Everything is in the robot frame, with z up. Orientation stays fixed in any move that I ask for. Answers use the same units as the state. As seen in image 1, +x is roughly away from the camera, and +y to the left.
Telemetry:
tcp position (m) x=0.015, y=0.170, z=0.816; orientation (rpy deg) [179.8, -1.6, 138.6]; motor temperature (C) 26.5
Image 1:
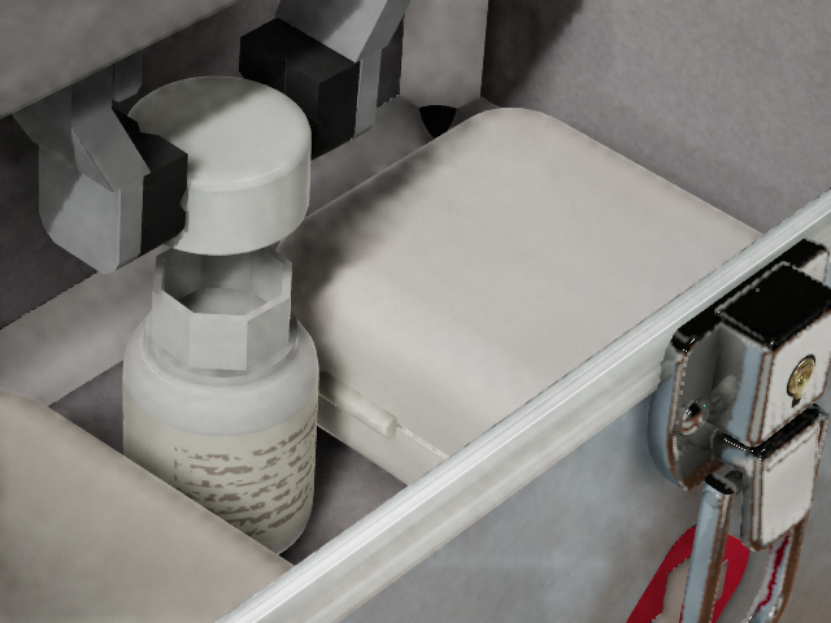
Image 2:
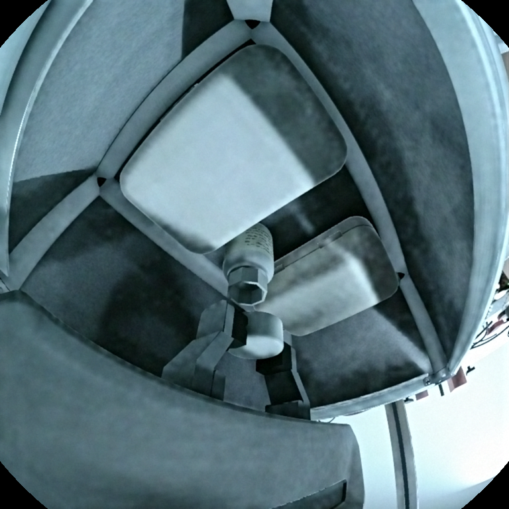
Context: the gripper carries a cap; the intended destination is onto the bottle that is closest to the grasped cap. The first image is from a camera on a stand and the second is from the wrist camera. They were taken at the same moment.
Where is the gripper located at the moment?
x=0.015, y=0.170, z=0.816

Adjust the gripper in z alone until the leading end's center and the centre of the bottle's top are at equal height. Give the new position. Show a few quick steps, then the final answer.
Now at x=0.015, y=0.170, z=0.816
Move by x=0.000, y=0.000, z=-0.020
x: 0.015 + 0.000 = 0.015
y: 0.170 + 0.000 = 0.170
z: 0.816 - 0.020 = 0.796
=> x=0.015, y=0.170, z=0.796

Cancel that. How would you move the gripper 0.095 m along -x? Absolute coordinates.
x=-0.080, y=0.170, z=0.816
